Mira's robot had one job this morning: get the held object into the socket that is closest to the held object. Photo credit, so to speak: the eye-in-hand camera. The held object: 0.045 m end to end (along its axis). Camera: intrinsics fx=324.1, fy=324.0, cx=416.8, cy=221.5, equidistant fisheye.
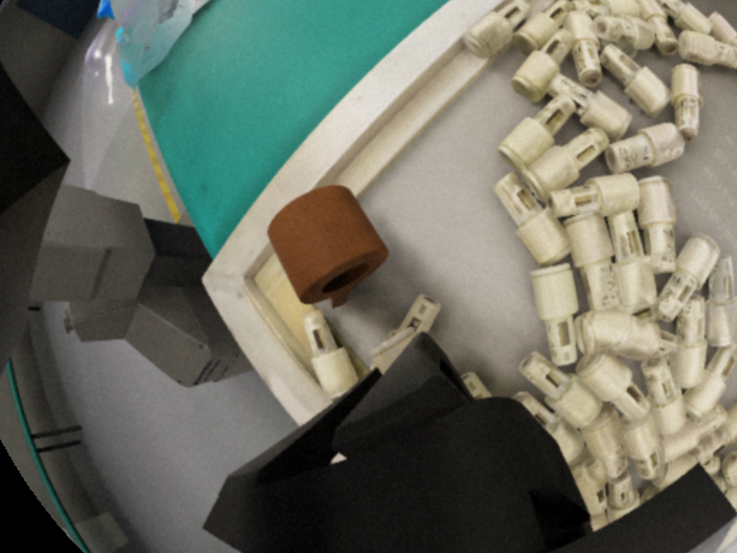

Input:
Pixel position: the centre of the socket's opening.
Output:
(345, 278)
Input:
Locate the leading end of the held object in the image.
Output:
(390, 338)
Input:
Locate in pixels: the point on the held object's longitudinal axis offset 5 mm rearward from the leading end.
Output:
(397, 349)
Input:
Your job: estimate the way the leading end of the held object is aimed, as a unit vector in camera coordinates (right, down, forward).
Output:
[-0.55, -0.79, 0.26]
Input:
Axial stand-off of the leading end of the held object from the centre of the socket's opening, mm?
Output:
29.2 mm
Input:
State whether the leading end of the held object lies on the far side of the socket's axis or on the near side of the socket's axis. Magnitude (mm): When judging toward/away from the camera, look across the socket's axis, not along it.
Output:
Unclear from this view: probably between 8.0 mm to the near side and 3.0 mm to the far side. I'd look again from closer, or from another side.
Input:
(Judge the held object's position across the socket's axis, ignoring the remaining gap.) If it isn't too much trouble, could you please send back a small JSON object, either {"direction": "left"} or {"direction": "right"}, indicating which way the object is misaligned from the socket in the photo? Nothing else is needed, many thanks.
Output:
{"direction": "right"}
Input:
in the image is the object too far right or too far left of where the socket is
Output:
too far right
